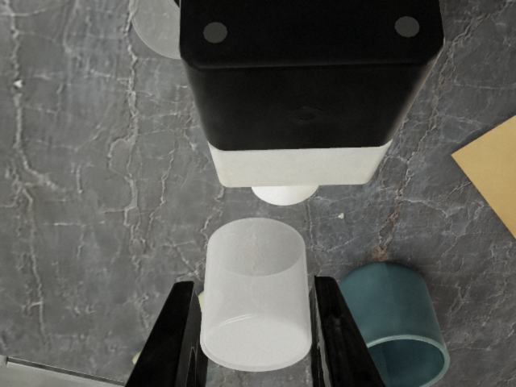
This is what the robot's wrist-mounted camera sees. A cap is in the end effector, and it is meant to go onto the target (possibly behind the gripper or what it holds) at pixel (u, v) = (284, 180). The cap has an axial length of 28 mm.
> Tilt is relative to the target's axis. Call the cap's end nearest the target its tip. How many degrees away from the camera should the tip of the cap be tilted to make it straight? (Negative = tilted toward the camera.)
7.9°
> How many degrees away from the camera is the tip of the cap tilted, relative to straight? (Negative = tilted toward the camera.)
-7.9°
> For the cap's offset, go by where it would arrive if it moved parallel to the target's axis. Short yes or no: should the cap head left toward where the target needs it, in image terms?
No
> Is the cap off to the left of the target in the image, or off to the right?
It's off to the left.
